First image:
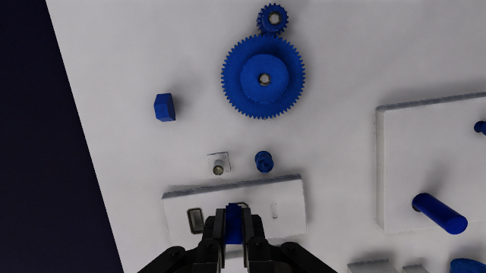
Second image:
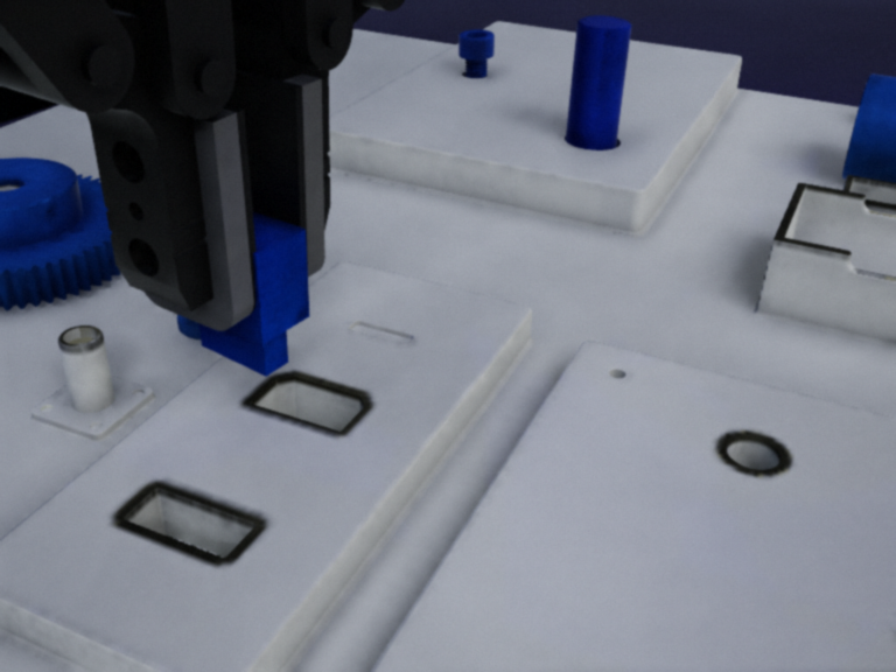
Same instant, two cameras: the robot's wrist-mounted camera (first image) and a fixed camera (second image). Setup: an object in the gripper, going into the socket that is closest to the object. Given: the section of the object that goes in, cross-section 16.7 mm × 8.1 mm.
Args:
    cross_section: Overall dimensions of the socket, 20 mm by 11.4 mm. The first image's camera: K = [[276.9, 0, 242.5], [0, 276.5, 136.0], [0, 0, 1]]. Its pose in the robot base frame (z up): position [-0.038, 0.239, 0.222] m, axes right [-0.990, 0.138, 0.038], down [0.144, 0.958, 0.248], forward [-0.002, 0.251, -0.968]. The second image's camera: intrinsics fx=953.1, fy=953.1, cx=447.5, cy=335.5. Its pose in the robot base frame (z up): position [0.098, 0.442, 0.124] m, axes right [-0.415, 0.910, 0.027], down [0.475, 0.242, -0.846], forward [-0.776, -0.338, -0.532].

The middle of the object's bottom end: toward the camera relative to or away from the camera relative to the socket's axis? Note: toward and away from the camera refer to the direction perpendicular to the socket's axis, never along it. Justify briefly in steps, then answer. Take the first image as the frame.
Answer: The first image: leading end at (233, 212), socket at (240, 215)
The second image: leading end at (248, 351), socket at (310, 400)
Let g be the gap along the axis, d the offset away from the first image's camera, and s the offset to the right in the first image
s ≈ -6.1 mm
In the first image it looks -2.3 mm out along the axis: 0.5 g + 0.86 d + 0.02 s = -2.3
In the second image it looks 9.9 mm out along the axis: 0.81 g - 0.38 d + 0.45 s = 9.9
Solving: g = 11.3 mm, d = -9.1 mm
Answer: Toward
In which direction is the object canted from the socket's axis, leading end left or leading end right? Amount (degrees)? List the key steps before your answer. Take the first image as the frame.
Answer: Leading end at (233, 212)
20 mm back along its center line: (233, 226)
If it were straight, that would be at (233, 226)
The difference has a component of 0.4 px right
At about 1.4 px/mm, that's 0.4 / 1.4 = 0.3 mm
Its tail end leans asin(0.3 / 20) = 1° that way, so its leading end points left
Answer: 1 degree left
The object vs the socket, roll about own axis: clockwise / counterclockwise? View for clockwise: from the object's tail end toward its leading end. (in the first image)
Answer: Clockwise
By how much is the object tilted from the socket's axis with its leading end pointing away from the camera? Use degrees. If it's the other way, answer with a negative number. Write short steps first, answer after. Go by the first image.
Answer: Leading end at (233, 212)
20 mm back along its center line: (233, 226)
If it were straight, that would be at (233, 226)
The difference has a component of 0.0 px toward the camera
At about 1.24 px/mm, that's 0.0 / 1.24 = 0.0 mm
Its tail end leans asin(0.0 / 20) = 0° that way
Answer: 0
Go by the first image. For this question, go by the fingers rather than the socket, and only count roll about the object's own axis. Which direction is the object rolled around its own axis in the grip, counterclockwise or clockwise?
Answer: Clockwise
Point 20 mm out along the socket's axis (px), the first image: (241, 228)
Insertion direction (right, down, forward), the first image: [-0.04, -0.25, 0.97]
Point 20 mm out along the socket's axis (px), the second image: (305, 311)
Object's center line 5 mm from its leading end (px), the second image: (246, 328)
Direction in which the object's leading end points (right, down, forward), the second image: [-0.03, 0.85, 0.52]
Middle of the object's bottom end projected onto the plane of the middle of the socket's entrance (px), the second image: (253, 401)
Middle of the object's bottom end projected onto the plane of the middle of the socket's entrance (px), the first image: (233, 205)
